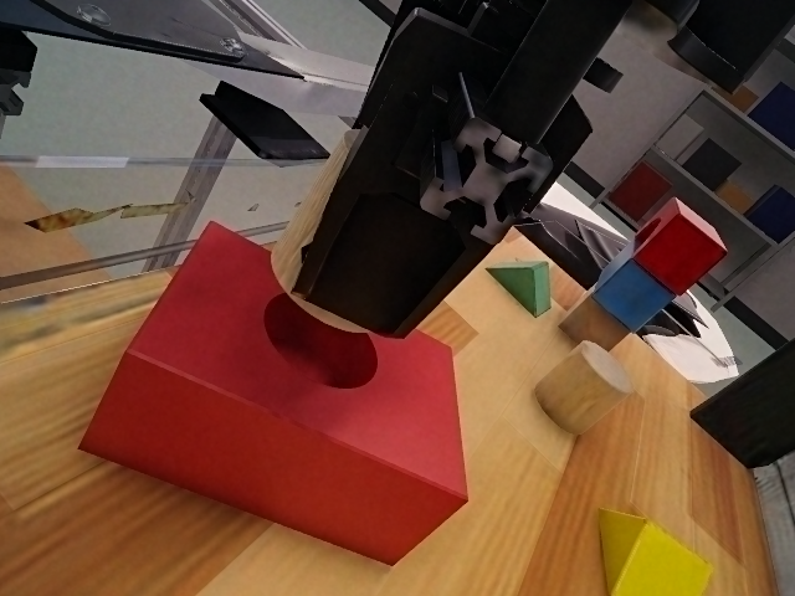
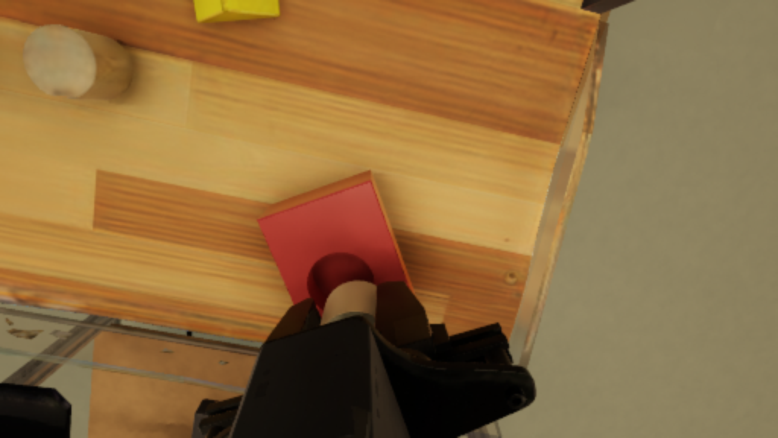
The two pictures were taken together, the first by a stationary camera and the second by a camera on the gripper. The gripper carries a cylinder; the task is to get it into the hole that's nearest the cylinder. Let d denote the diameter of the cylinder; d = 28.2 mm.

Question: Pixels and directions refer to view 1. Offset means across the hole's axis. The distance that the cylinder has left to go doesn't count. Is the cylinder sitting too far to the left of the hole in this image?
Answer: Yes
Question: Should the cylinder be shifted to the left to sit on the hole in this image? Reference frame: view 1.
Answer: No
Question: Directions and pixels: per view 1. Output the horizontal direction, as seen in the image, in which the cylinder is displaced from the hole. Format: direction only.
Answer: left
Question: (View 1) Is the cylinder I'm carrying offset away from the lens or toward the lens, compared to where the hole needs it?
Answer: It's offset toward the lens.
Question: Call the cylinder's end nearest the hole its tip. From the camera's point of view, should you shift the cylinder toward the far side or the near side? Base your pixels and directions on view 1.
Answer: The far side
